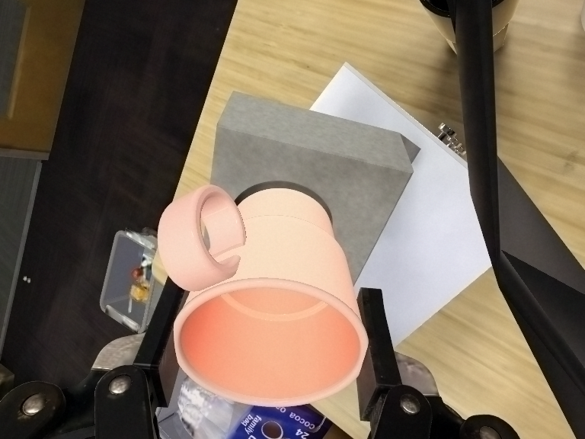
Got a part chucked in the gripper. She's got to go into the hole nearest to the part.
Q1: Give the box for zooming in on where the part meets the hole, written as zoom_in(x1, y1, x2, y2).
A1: zoom_in(90, 99, 430, 439)
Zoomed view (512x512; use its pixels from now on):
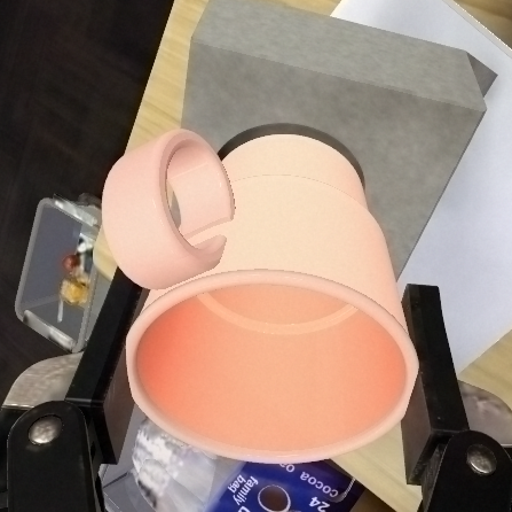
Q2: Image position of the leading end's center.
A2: (287, 198)
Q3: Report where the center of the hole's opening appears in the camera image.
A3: (286, 189)
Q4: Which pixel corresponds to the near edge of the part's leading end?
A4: (294, 132)
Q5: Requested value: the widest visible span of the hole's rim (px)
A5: 157 px
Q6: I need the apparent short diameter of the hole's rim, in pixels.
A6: 120 px
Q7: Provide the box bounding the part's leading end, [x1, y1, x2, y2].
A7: [211, 131, 363, 255]
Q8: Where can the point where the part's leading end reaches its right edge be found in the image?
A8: (362, 206)
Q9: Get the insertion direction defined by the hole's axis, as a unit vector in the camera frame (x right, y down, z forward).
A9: [0.05, -0.63, 0.78]
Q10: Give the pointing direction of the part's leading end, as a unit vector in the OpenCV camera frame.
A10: [0.03, -0.57, 0.82]
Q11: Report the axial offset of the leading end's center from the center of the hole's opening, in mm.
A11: 10.3 mm
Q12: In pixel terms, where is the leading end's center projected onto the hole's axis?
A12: (284, 210)
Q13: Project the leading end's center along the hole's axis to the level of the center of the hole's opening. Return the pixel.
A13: (289, 177)
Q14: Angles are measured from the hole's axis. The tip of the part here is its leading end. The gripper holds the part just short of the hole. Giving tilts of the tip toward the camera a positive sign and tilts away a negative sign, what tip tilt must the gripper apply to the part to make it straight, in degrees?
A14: +5°
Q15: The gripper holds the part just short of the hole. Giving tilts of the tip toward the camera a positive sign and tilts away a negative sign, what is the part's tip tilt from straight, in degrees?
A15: -5°
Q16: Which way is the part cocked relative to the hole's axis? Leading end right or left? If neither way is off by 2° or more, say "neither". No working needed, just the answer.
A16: neither
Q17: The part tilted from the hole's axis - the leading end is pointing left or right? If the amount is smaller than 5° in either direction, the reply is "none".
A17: none
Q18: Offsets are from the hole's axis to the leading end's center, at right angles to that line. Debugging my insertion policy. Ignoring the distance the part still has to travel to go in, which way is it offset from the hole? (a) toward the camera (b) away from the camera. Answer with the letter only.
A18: a
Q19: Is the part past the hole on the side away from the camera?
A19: No
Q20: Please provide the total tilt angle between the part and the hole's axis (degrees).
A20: 5°
